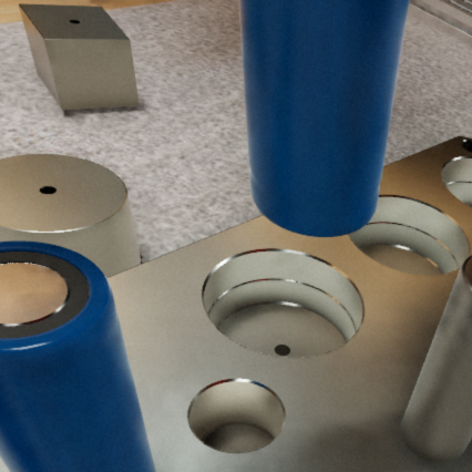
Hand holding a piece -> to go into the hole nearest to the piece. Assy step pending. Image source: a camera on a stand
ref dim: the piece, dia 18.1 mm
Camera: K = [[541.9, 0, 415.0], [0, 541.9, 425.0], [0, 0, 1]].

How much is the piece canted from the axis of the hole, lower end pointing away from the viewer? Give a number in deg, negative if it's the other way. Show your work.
If it were straight, the piece would be seen about 59° from end-on
It's seen about 55° from end-on
Its upper end leans 59 - 55 = 4° toward the viewer, so its lower end points away from the viewer
Final answer: 4
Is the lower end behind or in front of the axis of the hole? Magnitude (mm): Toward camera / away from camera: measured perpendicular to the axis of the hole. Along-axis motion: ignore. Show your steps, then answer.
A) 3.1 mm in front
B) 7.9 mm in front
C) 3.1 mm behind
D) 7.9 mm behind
Lower end at (315, 199), hole at (237, 414)
Gap along the axis ≈ 49.1 mm
Pushed straight in, it lands at (293, 405)
Its miss has a component of 11.6 px away from the viewer
Scale that way ≈ 3.73 px/mm
Offset = 11.6 / 3.73 = 3.1 mm
Final answer: C
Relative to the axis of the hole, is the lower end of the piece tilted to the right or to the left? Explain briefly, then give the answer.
Lower end at (315, 199)
20 mm back along its center line: (322, 47)
If it were straight, that would be at (331, 44)
The difference has a component of 9.4 px to the left
At about 8.8 px/mm, that's 9.4 / 8.8 = 1.1 mm
Its upper end leans asin(1.1 / 20) = 3° that way, so its lower end points to the right
Final answer: Right
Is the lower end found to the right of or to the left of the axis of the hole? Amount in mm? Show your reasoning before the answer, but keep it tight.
Lower end at (315, 199), hole at (237, 414)
Gap along the axis ≈ 49.1 mm
Pushed straight in, it lands at (293, 405)
Its miss has a component of 55.0 px to the right
Scale that way ≈ 4.89 px/mm
Offset = 55.0 / 4.89 = 11.2 mm
Final answer: 11.2 mm right
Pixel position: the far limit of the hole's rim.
(240, 380)
